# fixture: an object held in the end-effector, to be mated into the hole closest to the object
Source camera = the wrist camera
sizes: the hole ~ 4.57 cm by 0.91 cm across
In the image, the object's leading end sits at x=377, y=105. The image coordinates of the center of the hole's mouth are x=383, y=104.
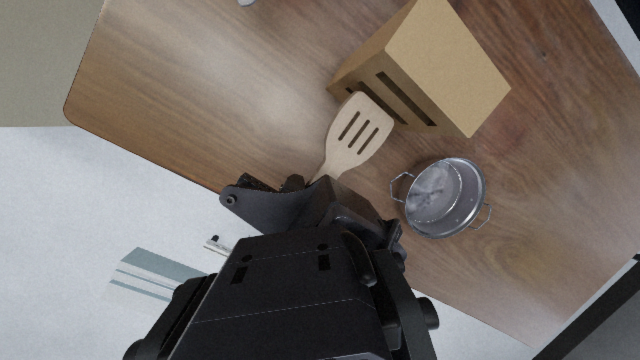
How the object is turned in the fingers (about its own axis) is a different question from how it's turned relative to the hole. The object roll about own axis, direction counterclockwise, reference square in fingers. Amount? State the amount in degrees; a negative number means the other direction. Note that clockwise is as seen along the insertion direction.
-13

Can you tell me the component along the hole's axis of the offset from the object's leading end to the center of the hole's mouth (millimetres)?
1 mm

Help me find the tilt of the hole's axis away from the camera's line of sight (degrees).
72°

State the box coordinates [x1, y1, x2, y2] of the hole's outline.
[356, 80, 408, 124]

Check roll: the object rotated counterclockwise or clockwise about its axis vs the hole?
clockwise

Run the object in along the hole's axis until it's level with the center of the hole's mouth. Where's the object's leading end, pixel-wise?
x=378, y=103

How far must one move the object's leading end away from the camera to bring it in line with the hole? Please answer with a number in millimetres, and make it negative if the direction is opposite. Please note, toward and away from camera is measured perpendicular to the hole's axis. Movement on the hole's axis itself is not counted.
-6

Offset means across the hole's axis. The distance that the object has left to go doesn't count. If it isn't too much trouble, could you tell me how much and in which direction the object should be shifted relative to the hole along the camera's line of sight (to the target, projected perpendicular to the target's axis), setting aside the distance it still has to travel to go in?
6 mm toward the camera

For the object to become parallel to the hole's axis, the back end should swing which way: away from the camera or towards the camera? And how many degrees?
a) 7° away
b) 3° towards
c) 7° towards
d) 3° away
c

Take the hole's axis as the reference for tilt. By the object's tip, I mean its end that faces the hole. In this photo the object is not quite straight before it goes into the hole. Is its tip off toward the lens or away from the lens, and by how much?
Toward the lens, 7°

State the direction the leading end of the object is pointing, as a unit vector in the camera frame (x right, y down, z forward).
[0.57, -0.77, -0.27]

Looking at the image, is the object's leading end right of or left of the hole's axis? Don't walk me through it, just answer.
left

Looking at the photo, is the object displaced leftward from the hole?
Yes

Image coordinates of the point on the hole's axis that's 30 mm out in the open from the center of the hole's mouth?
x=356, y=140
